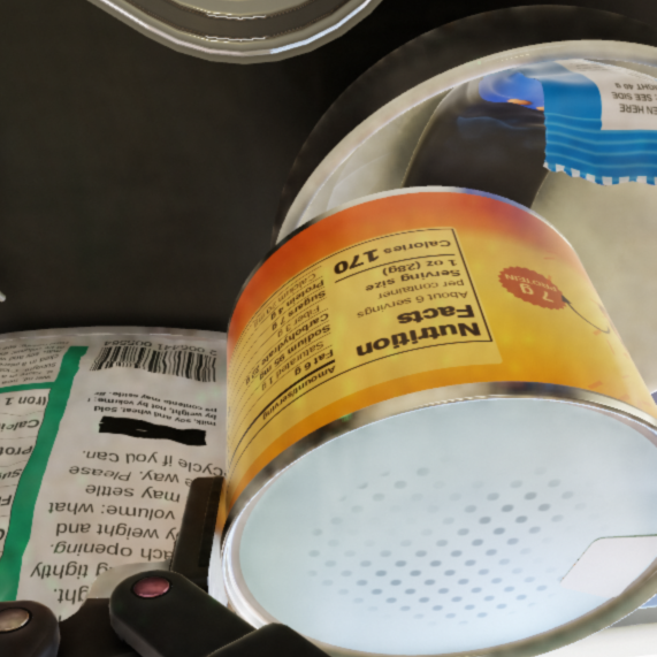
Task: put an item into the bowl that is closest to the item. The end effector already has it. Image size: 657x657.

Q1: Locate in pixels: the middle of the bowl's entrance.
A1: (520, 290)
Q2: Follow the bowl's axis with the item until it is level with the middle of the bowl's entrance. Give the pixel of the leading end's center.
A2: (403, 324)
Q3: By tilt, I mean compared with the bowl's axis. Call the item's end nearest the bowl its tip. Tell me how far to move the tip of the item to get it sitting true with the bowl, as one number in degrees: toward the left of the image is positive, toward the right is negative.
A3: -2°
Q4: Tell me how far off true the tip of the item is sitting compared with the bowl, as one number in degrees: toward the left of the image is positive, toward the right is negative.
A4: 2°
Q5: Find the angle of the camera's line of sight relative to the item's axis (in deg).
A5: 43°
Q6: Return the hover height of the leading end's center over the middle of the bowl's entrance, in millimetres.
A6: 6.7 mm
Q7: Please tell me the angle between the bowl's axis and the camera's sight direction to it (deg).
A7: 44°
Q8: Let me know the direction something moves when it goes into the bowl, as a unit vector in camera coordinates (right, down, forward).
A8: [-0.04, -0.72, 0.69]
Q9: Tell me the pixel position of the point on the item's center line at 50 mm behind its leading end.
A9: (448, 520)
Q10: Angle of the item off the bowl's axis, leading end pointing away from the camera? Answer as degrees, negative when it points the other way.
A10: +3
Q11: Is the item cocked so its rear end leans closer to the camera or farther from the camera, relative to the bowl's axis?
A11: closer
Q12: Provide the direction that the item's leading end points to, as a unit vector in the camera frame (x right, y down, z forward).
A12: [-0.05, -0.68, 0.73]
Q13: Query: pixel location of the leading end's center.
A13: (407, 344)
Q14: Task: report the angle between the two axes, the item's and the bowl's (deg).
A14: 3°
